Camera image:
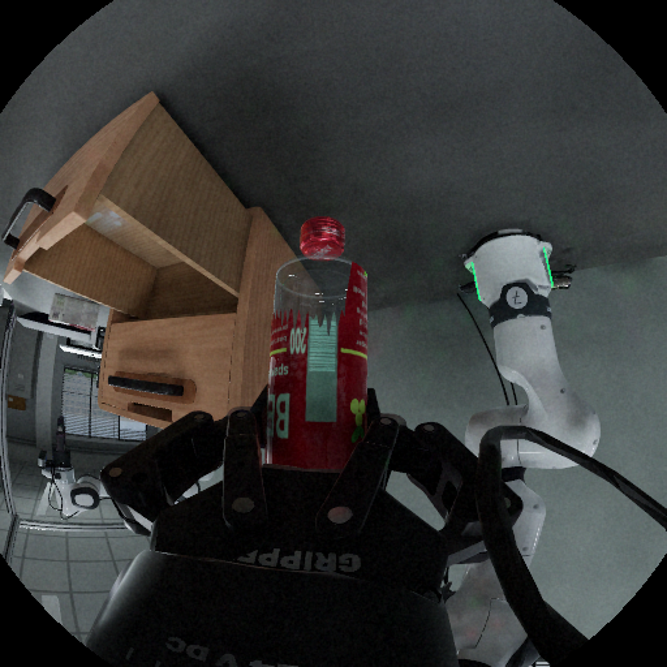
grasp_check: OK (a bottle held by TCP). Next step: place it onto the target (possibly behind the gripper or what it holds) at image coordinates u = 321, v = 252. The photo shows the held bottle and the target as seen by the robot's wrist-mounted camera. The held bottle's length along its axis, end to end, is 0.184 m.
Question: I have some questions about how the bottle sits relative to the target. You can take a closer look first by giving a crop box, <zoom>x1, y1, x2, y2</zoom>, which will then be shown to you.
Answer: <zoom>200, 180, 450, 430</zoom>
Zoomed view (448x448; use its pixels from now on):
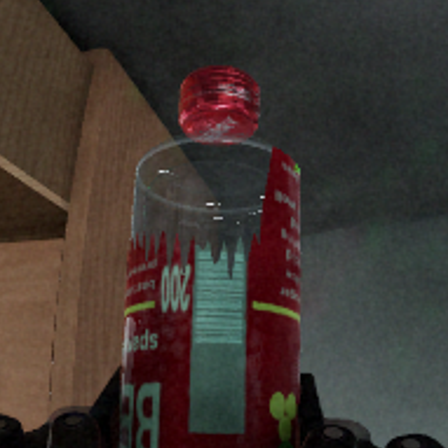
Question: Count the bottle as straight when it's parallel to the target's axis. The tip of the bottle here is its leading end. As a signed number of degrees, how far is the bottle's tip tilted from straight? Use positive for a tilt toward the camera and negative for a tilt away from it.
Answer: -3°
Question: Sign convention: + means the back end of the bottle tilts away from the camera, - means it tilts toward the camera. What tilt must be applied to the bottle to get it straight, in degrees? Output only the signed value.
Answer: +3
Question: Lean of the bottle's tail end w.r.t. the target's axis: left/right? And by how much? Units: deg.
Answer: 0°
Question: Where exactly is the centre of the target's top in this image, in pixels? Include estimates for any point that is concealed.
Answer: (218,130)
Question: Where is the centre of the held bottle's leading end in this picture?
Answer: (217,168)
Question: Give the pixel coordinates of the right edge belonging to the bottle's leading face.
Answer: (292,172)
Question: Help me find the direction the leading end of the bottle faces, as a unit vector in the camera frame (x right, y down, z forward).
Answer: [0.02, -0.96, 0.29]
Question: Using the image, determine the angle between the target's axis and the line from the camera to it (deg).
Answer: 60
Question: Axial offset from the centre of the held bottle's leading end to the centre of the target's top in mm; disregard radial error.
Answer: 14.2 mm
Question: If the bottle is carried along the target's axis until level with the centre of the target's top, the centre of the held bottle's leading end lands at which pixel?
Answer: (219,131)
